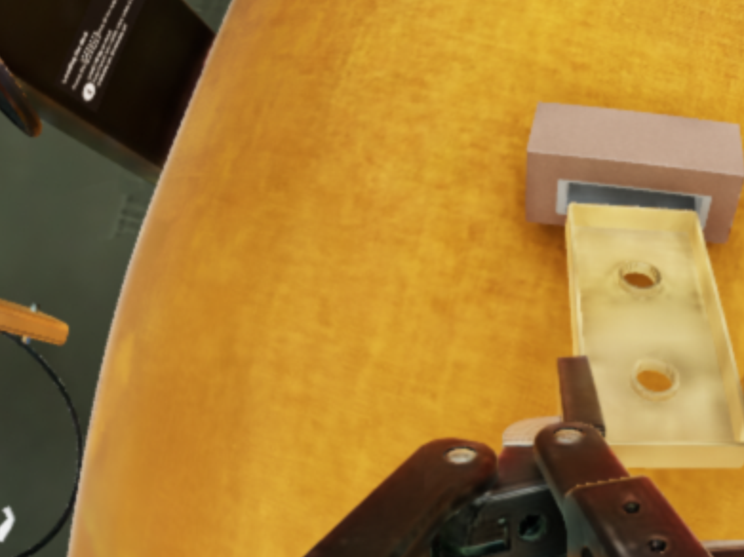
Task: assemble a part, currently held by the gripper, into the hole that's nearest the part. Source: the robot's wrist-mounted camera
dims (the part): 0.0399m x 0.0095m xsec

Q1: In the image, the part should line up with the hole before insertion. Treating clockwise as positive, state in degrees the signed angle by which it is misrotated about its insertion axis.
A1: +3°
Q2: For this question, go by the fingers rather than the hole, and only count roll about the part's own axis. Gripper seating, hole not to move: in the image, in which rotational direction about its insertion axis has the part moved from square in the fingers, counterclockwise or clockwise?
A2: Clockwise
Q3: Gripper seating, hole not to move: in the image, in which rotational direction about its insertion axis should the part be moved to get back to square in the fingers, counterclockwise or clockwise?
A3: Counterclockwise
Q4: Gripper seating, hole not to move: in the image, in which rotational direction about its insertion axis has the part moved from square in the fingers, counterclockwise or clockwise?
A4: Clockwise
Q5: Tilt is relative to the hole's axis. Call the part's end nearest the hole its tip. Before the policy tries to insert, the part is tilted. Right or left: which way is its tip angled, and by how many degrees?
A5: Left, 8 degrees
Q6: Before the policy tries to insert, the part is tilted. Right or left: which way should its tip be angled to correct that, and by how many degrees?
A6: Right, 8 degrees
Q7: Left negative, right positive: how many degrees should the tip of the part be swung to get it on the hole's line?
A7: 8°
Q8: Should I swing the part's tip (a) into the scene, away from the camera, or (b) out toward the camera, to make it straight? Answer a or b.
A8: b
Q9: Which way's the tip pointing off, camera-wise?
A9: Away from the camera.
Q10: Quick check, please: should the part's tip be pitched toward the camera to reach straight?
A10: Yes
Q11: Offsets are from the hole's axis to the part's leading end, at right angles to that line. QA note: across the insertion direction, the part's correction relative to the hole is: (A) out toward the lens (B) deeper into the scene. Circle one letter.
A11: B
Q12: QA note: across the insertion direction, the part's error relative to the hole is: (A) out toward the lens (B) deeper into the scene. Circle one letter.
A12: A
